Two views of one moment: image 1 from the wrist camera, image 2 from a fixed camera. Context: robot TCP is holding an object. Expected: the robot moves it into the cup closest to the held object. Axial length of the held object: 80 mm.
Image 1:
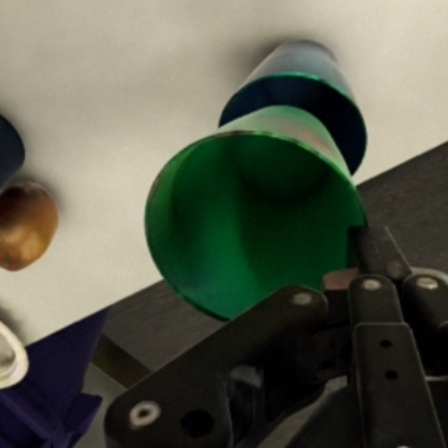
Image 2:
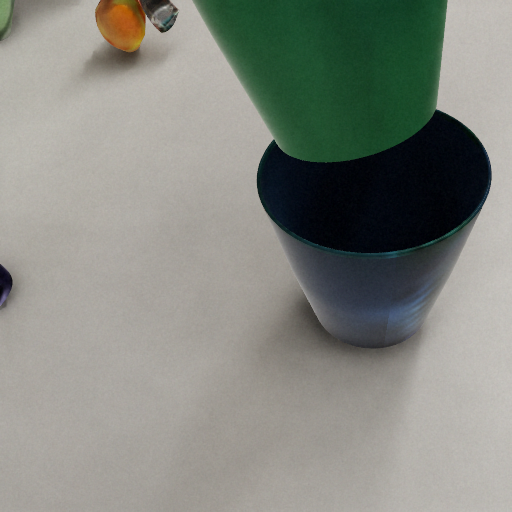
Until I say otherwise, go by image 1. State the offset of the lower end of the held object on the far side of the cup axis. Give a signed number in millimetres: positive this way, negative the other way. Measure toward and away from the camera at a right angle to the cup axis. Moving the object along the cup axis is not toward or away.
-4

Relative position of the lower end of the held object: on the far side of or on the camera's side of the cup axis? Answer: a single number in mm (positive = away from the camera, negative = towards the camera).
-4

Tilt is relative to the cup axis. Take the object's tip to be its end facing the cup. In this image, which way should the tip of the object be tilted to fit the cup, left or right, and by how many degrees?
Left, 3 degrees

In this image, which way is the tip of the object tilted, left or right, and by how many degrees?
Right, 3 degrees

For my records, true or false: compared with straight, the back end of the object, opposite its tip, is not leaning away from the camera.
True

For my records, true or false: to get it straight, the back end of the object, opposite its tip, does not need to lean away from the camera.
False
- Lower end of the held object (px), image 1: (281, 156)
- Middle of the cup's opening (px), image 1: (290, 142)
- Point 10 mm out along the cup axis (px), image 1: (289, 152)
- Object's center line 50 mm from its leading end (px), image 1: (267, 201)
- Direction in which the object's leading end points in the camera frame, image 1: [0.16, -0.38, 0.91]
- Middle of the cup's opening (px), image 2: (369, 167)
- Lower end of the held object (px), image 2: (352, 115)
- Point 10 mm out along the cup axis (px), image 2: (369, 144)
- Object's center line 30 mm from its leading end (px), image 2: (332, 23)
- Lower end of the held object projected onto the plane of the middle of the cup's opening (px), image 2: (353, 164)
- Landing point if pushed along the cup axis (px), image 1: (285, 134)

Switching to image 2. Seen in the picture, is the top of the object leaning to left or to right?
left

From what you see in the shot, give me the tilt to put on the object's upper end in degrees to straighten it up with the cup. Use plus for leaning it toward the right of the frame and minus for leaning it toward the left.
10°

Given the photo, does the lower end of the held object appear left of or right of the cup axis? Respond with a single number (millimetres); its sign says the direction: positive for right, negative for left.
-5

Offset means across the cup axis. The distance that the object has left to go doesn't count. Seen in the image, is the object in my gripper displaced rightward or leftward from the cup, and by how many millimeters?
Leftward, 5 mm
